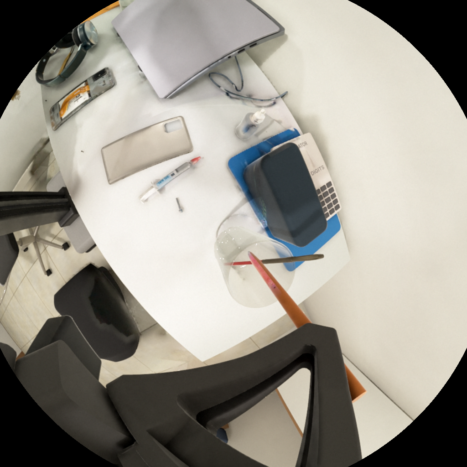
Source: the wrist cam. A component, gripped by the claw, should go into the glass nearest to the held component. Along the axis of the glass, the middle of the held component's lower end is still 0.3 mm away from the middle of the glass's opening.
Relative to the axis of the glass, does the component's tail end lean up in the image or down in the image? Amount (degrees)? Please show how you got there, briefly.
Leading end at x=248, y=252
50 mm back along its center line: x=264, y=272
If it were straight, that would be at x=268, y=269
The difference has a component of 3.1 px down in the image
At about 1.2 px/mm, that's 3.1 / 1.2 = 2.6 mm
Its tail end leans asin(2.6 / 50) = 3° that way, so its leading end points up in the image
Answer: Down, 3°

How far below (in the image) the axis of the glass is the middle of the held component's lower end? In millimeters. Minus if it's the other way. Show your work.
Leading end at x=248, y=252, glass at x=263, y=276
Gap along the axis ≈ 0.3 mm
Pushed straight in, it lands at x=248, y=251
Its miss has a component of 26.4 px up in the image
Scale that way ≈ 0.88 px/mm
Offset = 26.4 / 0.88 = 30.0 mm
Answer: -30.0

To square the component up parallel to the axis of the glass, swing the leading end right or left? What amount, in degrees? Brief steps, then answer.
Leading end at x=248, y=252
50 mm back along its center line: x=264, y=272
If it were straight, that would be at x=268, y=269
The difference has a component of 3.9 px left
At about 1.2 px/mm, that's 3.9 / 1.2 = 3.2 mm
Its tail end leans asin(3.2 / 50) = 4° that way, so its leading end points right
Answer: Left, 4°
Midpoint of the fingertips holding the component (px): x=320, y=333
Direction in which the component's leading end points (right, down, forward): [-0.17, -0.23, 0.96]
